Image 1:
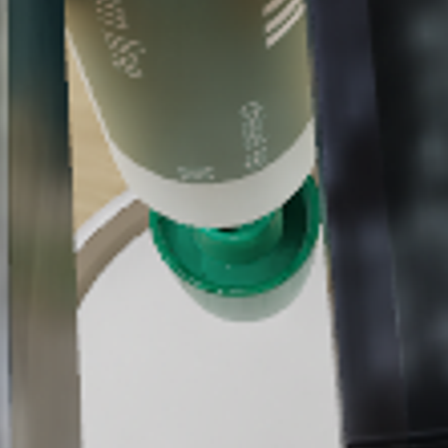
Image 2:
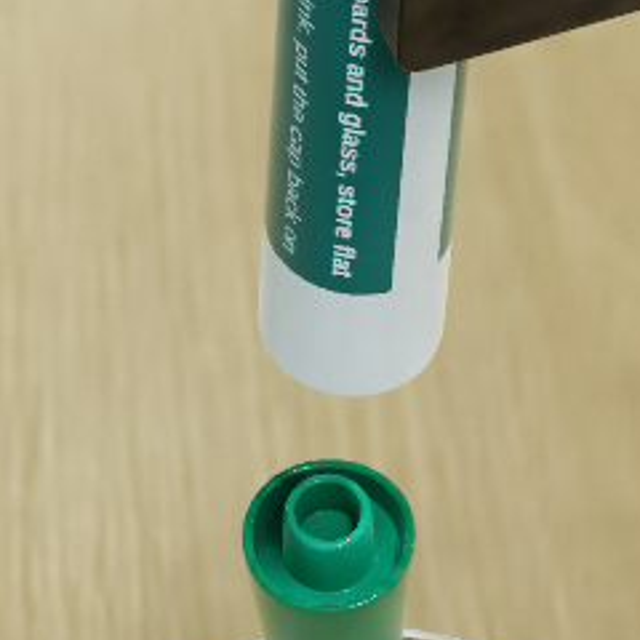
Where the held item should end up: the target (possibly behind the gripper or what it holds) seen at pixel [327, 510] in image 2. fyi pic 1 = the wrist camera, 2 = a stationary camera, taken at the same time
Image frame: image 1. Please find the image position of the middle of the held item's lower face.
[215, 126]
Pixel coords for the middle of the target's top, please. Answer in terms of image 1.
[232, 200]
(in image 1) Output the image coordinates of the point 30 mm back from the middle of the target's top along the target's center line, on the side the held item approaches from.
[216, 113]
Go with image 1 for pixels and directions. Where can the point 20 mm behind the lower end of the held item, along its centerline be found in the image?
[203, 63]
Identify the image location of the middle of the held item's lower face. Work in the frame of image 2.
[350, 321]
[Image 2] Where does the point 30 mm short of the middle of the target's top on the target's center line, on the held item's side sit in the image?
[321, 363]
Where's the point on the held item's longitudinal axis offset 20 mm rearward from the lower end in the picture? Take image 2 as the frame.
[360, 203]
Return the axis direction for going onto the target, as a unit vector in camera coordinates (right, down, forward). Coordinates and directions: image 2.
[0.03, 0.56, 0.82]
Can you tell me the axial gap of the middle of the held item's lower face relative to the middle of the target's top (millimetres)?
36.0
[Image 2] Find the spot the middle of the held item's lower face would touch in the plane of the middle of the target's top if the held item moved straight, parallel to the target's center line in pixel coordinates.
[355, 500]
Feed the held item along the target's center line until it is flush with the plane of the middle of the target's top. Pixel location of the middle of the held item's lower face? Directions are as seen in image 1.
[235, 229]
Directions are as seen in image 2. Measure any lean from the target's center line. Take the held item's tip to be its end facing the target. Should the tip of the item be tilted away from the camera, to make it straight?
Yes
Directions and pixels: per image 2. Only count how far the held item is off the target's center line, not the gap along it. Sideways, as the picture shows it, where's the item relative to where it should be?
Too far right
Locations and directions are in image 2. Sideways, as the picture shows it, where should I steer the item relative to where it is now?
Further left
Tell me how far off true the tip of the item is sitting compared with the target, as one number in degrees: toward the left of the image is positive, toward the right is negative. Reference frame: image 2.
4°
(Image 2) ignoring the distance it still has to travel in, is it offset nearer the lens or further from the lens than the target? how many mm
further from the lens, 1.1 mm
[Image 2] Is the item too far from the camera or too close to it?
Too far from the camera, by 1.1 mm.
